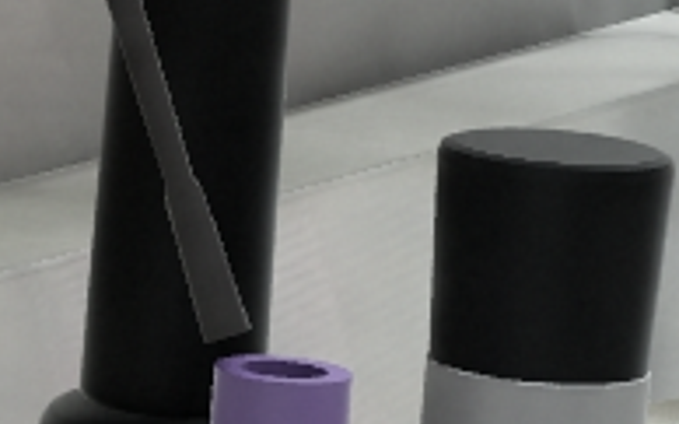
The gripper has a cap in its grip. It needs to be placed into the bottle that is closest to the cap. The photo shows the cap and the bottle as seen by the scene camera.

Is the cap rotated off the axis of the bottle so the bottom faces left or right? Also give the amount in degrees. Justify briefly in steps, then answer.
Bottom at [227, 336]
20 mm back along its center line: [153, 97]
If it were straight, that would be at [247, 89]
The difference has a component of 93.1 px left
At about 12.53 px/mm, that's 93.1 / 12.53 = 7.4 mm
Its top leans asin(7.4 / 20) = 22° that way, so its bottom points right
Final answer: 22° right
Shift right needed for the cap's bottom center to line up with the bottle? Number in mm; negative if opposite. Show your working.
Bottom at [227, 336], bottle at [283, 369]
Gap along the axis ≈ 2.5 mm
Pushed straight in, it lands at [225, 366]
Its miss has a component of 58.4 px left
Scale that way ≈ 12.47 px/mm
Offset = 58.4 / 12.47 = 4.7 mm
Final answer: +4.7
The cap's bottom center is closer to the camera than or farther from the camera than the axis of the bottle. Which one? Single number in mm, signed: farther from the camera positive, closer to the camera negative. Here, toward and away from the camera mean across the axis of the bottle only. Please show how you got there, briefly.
Bottom at [227, 336], bottle at [283, 369]
Gap along the axis ≈ 2.5 mm
Pushed straight in, it lands at [225, 366]
Its miss has a component of 2.0 px closer to the camera
Scale that way ≈ 2.34 px/mm
Offset = 2.0 / 2.34 = 0.9 mm
Final answer: -0.9
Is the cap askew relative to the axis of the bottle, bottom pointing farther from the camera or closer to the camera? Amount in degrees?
8° closer
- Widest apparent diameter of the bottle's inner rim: 89 px
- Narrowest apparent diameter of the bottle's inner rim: 17 px
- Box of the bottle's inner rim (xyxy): [239, 360, 327, 378]
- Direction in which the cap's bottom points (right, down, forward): [0.30, 0.95, 0.07]
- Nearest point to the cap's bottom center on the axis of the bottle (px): [286, 338]
